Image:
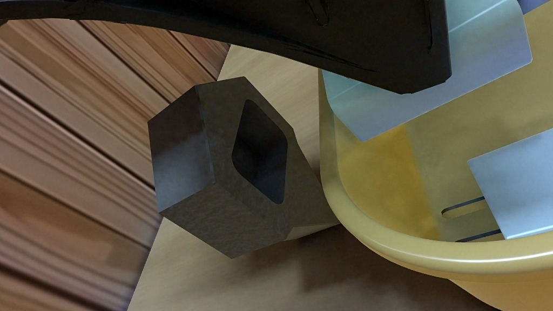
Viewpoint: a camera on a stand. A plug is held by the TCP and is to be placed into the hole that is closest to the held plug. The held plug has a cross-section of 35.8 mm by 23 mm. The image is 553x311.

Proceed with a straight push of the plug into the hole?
Not yet. Roll the plug 10° clockwise, as seen from its back end. Shift the plug 5 mm down in the image. Then slide it straight in.
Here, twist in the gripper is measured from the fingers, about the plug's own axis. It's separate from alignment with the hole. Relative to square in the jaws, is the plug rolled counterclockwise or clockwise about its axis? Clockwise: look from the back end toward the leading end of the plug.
counterclockwise
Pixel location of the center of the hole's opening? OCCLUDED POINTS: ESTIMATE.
(263, 148)
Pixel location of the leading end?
(339, 90)
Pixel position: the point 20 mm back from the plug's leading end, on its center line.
(396, 57)
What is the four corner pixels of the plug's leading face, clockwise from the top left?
(315, 37), (347, 78), (366, 147), (328, 108)
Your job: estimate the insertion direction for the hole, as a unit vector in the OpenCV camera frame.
[-0.78, 0.41, 0.47]
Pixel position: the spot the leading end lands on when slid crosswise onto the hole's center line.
(346, 103)
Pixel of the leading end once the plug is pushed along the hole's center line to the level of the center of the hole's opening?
(256, 138)
